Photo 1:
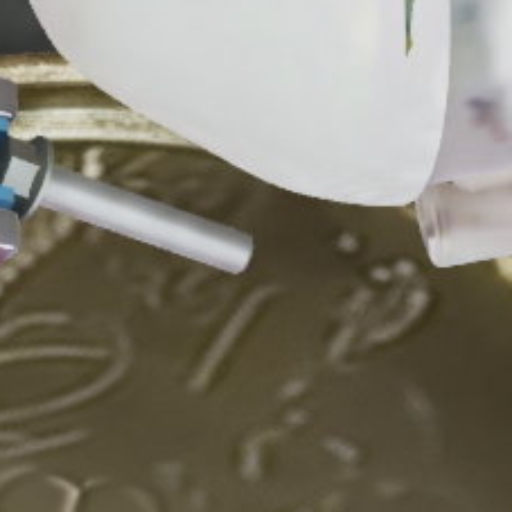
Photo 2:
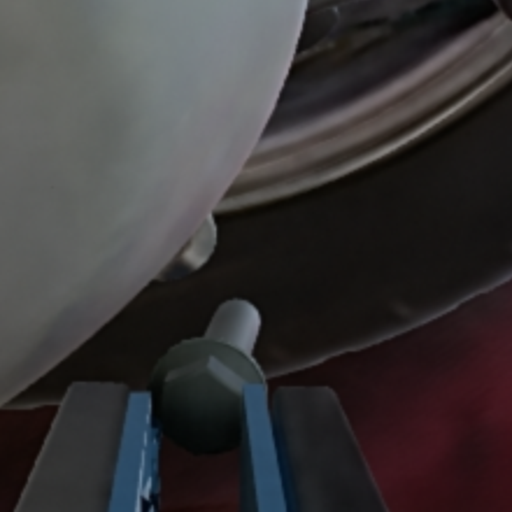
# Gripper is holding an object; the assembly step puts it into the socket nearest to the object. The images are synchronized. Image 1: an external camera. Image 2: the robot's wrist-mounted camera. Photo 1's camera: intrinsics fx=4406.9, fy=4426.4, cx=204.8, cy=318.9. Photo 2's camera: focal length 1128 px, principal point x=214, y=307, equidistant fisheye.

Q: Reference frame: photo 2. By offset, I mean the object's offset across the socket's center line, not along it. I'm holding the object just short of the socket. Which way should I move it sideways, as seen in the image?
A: Left.
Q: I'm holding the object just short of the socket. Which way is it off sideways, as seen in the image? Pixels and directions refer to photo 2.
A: Right.
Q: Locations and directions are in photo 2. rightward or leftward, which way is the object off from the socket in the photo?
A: rightward
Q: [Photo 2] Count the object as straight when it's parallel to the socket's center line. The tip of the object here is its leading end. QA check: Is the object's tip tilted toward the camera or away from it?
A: The tip is tilted 32° away from the camera.
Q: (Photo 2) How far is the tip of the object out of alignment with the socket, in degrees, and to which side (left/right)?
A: 10 degrees, right
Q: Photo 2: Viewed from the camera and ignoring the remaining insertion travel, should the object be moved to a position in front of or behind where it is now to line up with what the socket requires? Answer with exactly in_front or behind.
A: behind
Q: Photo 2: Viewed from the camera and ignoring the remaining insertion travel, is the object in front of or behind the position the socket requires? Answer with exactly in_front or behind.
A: in_front
